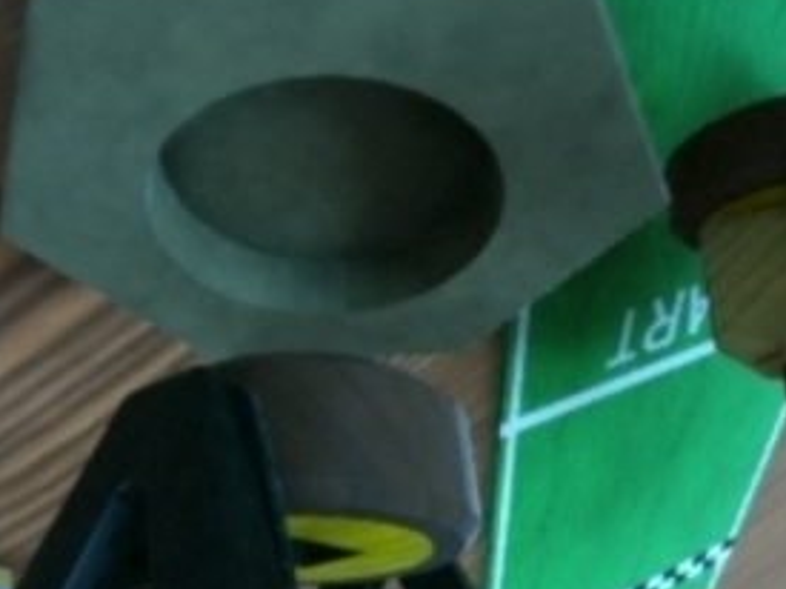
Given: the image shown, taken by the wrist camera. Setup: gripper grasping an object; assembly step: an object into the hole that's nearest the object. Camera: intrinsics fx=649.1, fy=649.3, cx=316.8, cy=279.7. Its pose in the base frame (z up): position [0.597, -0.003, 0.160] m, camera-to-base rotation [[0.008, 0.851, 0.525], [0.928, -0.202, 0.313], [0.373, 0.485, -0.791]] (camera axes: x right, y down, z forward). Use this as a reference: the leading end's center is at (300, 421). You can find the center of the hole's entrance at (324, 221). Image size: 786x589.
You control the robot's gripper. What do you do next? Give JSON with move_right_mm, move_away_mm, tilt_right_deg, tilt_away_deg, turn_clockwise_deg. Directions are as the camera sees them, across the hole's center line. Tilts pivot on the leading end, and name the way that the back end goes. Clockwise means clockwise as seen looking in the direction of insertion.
{"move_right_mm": 3.6, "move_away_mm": -24.1, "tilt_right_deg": 0, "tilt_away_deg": 0, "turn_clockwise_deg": 0}
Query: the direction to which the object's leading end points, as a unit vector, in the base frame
[-0.39, 0.34, -0.85]
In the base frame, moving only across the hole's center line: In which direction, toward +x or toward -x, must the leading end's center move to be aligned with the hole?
-x
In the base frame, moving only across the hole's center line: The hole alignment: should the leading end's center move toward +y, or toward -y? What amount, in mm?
0.2 mm +y
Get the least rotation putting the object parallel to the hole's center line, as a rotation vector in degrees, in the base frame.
[0, 0, 0]
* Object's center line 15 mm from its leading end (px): (300, 517)
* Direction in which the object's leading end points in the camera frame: [-0.01, -0.82, 0.58]
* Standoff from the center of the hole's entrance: 21.8 mm
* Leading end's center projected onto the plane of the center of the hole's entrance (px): (302, 307)
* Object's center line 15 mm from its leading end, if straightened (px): (299, 517)
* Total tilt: 0°
